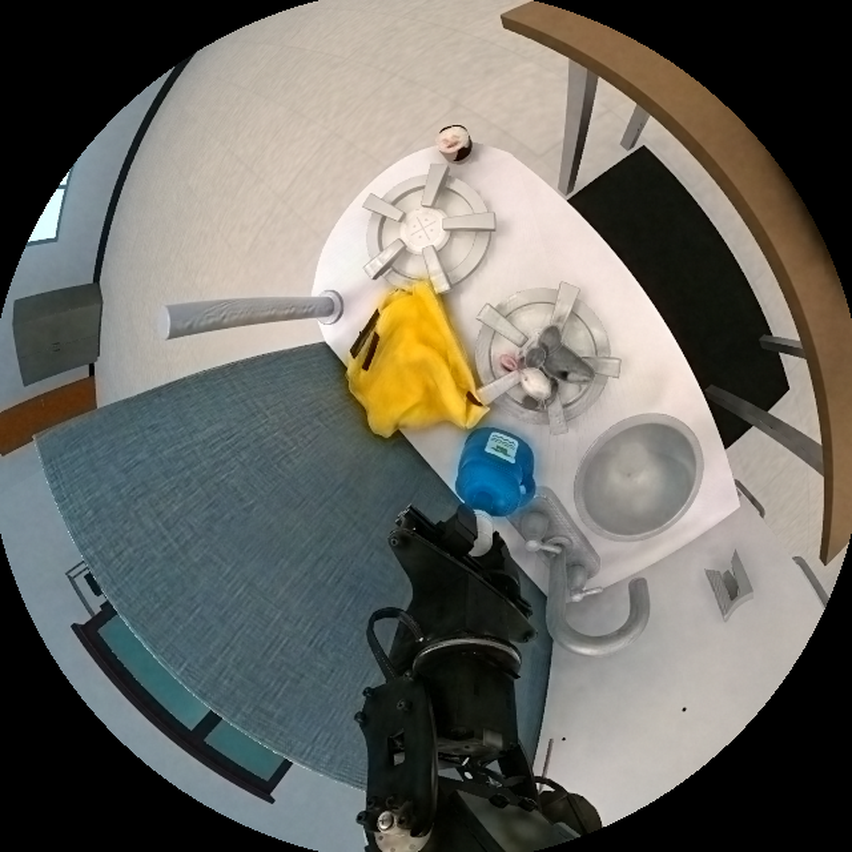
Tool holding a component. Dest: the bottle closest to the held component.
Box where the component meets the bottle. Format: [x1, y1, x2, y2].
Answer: [400, 440, 540, 580]
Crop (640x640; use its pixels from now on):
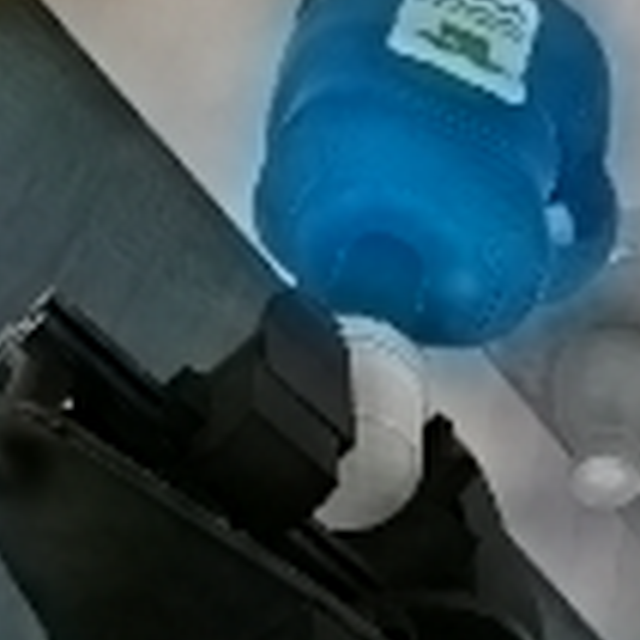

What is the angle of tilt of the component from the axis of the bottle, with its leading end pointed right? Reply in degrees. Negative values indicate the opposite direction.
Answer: -11

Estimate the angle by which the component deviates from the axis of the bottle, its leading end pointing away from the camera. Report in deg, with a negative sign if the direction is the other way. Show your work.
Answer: Leading end at [343, 388]
20 mm back along its center line: [349, 459]
If it were straight, that would be at [313, 475]
The difference has a component of 22.5 px closer to the camera
At about 5.38 px/mm, that's 22.5 / 5.38 = 4.2 mm
Its back end leans asin(4.2 / 20) = 12° that way, so its leading end points farther from the camera
So: 12

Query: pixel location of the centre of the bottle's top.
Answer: [368, 314]

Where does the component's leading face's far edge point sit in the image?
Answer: [323, 457]

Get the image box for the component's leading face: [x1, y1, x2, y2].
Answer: [260, 313, 426, 459]

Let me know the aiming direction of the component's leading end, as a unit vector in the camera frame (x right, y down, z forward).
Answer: [0.11, -0.18, 0.98]

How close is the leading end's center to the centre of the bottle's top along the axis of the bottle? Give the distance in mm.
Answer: 18.4 mm

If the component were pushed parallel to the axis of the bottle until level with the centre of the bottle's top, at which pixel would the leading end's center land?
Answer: [367, 318]

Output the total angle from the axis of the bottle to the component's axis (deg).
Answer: 17
